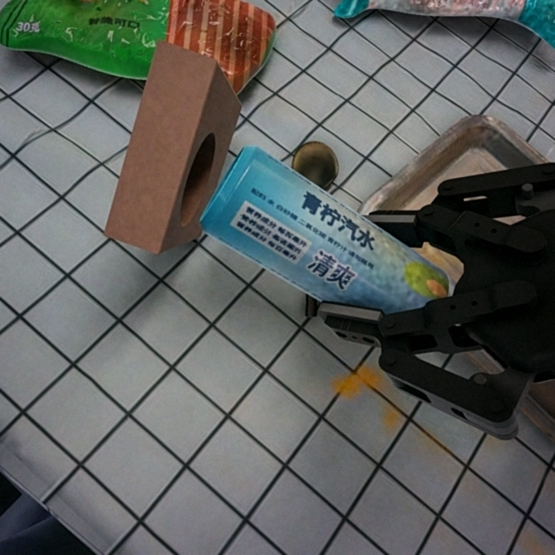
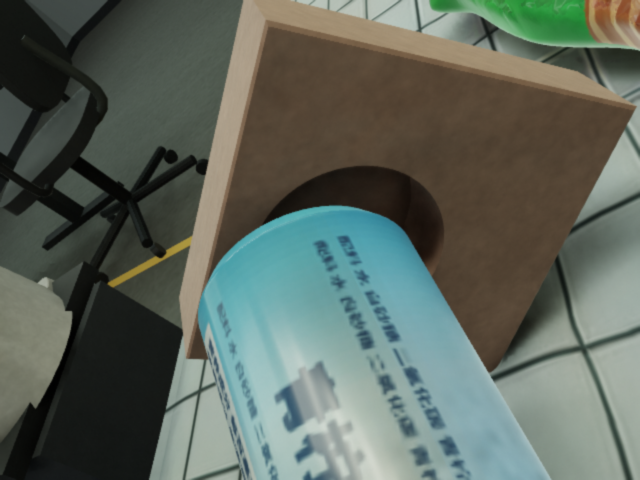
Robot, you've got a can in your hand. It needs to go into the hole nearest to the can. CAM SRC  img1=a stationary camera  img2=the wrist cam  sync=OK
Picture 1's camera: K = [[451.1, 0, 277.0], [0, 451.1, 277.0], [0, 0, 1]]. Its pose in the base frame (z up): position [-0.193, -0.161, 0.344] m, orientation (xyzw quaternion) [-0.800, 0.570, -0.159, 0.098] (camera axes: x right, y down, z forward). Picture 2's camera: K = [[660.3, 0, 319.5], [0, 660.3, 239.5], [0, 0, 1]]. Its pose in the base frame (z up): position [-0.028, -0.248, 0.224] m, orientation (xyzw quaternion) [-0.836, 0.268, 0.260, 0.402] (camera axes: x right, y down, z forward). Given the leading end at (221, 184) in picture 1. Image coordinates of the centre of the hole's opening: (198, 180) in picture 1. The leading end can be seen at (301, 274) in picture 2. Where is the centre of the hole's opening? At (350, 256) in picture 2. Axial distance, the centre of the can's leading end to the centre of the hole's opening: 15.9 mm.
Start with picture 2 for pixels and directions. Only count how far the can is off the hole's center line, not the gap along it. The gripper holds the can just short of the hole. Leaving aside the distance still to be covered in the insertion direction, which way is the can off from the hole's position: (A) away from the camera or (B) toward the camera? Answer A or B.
B
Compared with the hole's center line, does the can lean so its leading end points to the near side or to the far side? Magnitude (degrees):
Near side, 17°
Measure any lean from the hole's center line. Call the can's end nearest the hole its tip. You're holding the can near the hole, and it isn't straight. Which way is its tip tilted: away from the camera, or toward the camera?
toward
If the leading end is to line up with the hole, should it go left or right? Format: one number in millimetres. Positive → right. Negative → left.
13
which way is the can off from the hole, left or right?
left
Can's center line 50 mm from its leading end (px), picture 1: (299, 233)
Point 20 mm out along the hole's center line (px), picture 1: (231, 192)
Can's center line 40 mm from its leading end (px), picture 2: (365, 422)
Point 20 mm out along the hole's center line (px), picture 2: (372, 300)
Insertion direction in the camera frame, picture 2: [-0.24, -0.53, 0.81]
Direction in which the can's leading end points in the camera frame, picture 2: [-0.34, -0.72, 0.60]
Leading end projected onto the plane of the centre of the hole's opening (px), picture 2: (288, 239)
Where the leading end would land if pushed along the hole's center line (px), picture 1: (192, 173)
